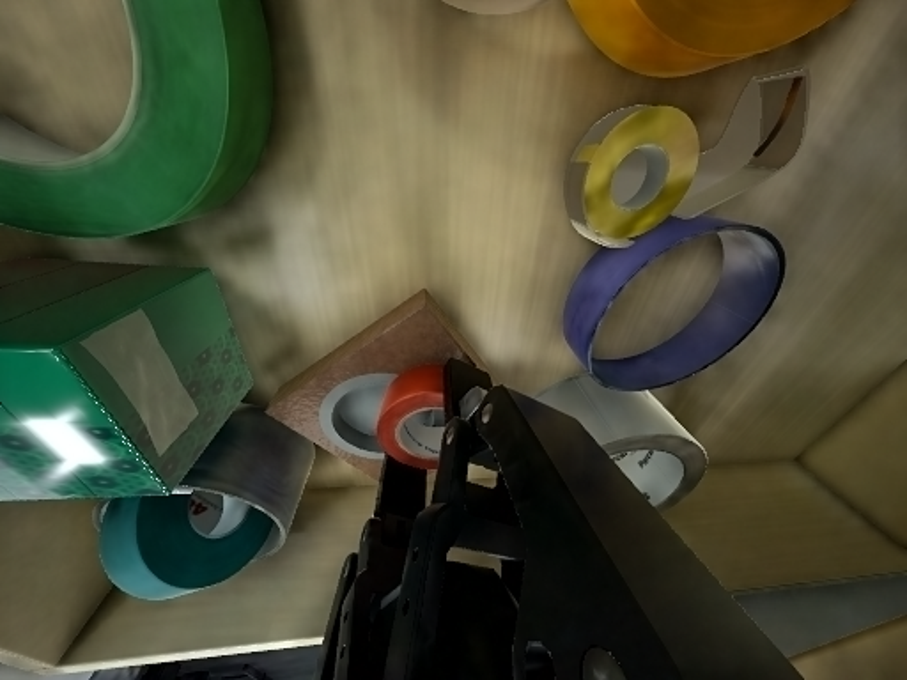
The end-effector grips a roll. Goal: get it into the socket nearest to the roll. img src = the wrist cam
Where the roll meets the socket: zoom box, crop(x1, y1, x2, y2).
crop(210, 140, 610, 540)
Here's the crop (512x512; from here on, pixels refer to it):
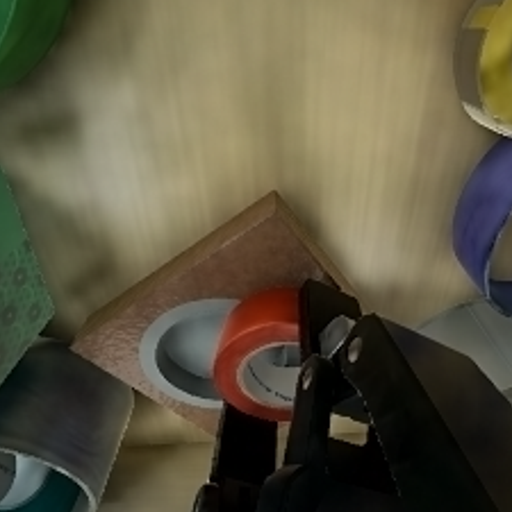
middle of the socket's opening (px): [222, 359]
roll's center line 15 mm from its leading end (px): [288, 369]
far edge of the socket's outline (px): [224, 400]
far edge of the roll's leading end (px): [284, 383]
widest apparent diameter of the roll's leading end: 133 px
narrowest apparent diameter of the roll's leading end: 97 px
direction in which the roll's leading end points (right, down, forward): [-0.03, -0.53, 0.85]
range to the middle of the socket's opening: 16.5 cm
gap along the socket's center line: 5 mm
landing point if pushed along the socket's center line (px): [288, 331]
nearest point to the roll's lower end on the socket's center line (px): [221, 368]

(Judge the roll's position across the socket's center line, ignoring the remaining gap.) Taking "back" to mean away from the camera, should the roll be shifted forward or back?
back

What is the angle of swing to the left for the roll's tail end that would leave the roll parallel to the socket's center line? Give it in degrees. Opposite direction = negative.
-4

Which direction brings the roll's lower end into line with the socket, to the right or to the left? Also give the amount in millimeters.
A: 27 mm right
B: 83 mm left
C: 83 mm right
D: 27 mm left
D

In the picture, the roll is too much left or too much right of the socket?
Too much right
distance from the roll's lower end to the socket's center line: 32 mm
